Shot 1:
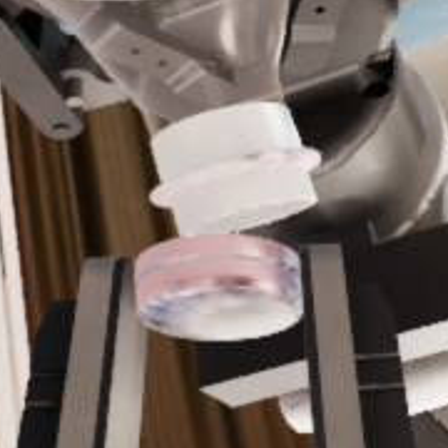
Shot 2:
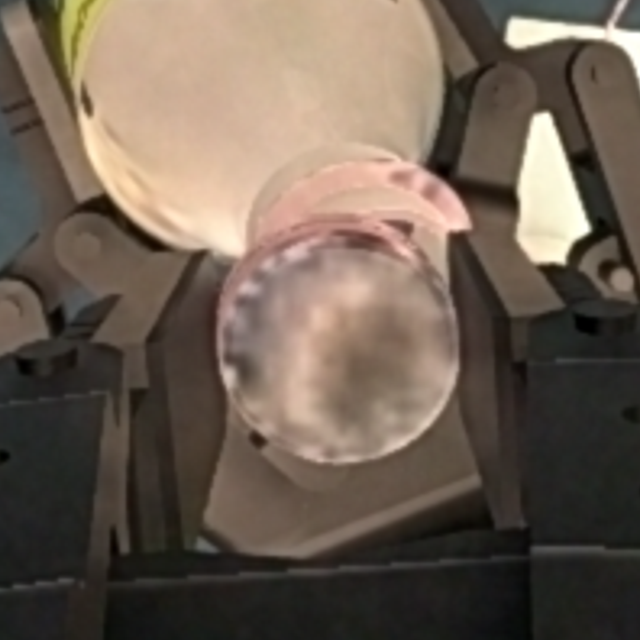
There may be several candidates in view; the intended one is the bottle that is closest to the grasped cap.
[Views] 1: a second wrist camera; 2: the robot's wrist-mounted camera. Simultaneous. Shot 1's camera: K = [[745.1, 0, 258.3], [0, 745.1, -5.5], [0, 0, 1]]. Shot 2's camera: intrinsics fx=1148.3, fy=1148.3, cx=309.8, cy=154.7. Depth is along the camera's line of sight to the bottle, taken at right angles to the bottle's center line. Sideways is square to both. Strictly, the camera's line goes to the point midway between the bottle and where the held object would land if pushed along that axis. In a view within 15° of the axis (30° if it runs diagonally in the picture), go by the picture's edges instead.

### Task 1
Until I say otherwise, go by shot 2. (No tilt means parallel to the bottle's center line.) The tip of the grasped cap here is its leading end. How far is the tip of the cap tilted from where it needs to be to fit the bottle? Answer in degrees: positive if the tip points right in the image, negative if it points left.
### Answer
+6°
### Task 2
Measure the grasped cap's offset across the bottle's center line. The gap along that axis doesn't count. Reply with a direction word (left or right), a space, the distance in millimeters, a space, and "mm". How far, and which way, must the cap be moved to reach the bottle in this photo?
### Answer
right 6.3 mm
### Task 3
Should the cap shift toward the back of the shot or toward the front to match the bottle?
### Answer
Toward the back
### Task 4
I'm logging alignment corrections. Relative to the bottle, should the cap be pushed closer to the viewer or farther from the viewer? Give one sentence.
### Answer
It should be pushed farther from the viewer.
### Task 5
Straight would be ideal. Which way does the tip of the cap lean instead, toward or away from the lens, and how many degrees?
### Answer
Away from the lens, 20°
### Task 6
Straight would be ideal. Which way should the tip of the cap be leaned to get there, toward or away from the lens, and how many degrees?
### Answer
Toward the lens, 20°
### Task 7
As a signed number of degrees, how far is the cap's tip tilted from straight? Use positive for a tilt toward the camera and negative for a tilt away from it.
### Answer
-20°
